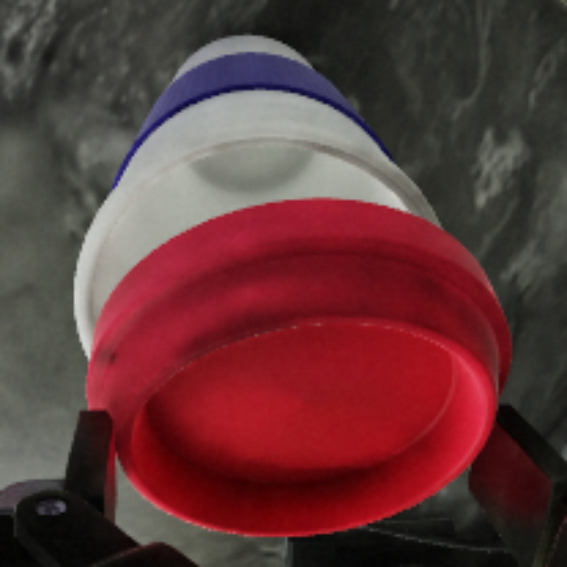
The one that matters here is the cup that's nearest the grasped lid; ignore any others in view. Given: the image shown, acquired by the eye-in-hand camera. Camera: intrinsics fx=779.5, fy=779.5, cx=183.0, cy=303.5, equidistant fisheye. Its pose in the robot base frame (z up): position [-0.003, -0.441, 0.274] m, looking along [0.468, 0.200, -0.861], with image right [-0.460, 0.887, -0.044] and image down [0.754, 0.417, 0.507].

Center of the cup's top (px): [266, 315]
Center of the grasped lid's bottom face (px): [297, 361]
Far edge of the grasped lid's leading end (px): [306, 469]
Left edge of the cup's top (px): [77, 337]
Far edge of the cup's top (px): [284, 459]
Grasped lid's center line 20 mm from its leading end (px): [308, 435]
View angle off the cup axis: 31.5 degrees
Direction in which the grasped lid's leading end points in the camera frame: [-0.02, -0.71, 0.71]
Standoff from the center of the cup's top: 12.6 mm
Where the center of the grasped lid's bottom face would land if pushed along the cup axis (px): [293, 330]
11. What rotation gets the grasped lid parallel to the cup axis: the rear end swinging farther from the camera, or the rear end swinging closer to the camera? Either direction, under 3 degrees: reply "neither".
Closer
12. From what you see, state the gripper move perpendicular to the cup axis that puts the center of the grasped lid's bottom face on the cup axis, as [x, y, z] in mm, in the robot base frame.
[-0.5, -7.6, 0.0]
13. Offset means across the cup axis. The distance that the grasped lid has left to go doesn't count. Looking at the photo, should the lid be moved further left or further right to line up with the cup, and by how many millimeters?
Further left, 5.8 mm
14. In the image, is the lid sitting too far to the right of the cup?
Yes
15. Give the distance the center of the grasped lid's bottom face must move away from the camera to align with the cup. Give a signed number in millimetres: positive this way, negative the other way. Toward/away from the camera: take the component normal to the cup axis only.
-5.0
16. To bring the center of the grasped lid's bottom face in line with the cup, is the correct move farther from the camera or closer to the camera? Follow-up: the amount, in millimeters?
Closer, 5.0 mm
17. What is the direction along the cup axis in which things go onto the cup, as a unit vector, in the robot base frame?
[0.00, 0.00, -1.00]
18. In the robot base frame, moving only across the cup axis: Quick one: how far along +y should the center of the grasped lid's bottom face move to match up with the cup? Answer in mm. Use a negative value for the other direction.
-7.6
